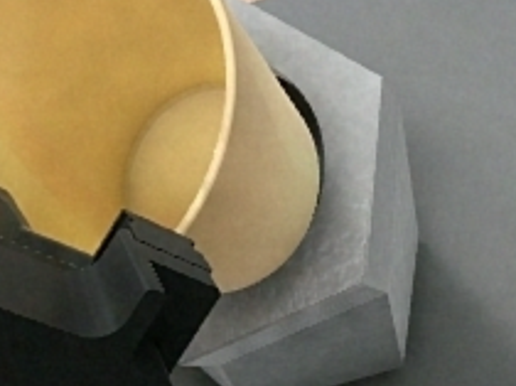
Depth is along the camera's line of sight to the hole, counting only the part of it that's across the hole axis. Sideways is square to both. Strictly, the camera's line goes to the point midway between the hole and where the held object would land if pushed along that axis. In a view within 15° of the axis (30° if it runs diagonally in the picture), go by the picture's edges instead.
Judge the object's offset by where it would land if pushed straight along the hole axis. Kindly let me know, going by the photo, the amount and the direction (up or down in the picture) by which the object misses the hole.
Down, 2.5 mm
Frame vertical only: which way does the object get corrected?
Toward the top
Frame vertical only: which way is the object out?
Toward the bottom
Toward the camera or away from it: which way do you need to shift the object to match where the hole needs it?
Away
